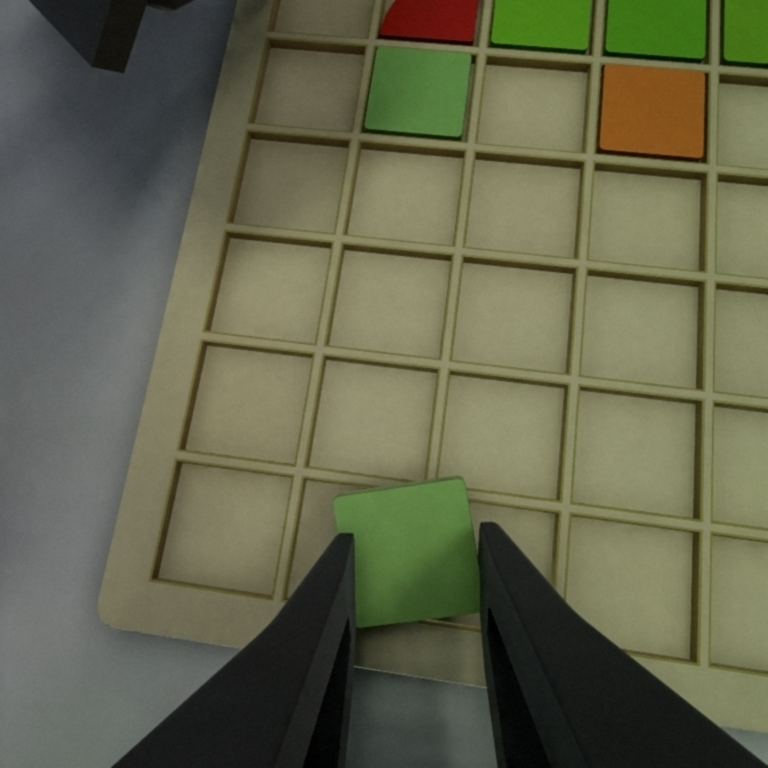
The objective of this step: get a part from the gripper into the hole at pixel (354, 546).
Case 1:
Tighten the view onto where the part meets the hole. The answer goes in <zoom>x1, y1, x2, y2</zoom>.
<zoom>250, 320, 650, 720</zoom>
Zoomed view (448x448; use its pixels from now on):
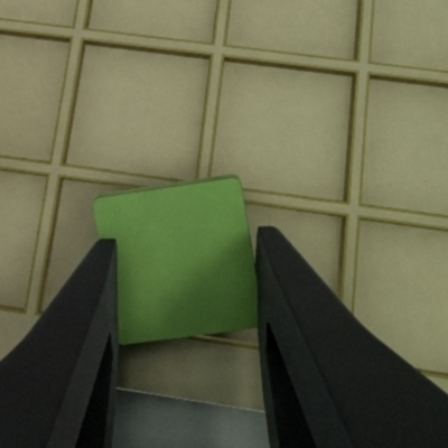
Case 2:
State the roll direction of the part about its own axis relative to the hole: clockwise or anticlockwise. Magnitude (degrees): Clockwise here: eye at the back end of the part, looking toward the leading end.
Anticlockwise, 16°
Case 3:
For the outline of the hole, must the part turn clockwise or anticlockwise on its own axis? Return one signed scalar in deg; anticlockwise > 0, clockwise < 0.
-16
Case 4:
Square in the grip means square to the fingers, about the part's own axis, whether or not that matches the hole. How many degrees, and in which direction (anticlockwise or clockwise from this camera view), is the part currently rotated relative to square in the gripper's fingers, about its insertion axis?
9°, anticlockwise
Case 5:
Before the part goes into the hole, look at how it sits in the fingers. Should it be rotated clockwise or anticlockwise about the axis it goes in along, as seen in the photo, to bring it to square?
It should be rotated clockwise.
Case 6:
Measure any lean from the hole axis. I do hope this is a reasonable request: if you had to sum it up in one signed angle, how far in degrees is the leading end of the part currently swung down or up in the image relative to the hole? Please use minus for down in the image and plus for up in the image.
+15°
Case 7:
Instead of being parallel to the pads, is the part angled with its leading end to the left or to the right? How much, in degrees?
Right, 4°
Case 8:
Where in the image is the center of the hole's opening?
[116, 253]
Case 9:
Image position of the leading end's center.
[178, 255]
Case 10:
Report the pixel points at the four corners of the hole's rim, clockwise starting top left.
[60, 177], [193, 195], [177, 334], [37, 313]
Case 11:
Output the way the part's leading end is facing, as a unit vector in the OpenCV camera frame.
[0.11, -0.02, 0.99]
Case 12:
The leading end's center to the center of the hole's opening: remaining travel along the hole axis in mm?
Unclear from nearly end-on: roughly 6 to 20 mm. A side view would help.
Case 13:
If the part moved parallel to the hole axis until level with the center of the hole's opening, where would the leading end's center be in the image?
[179, 253]
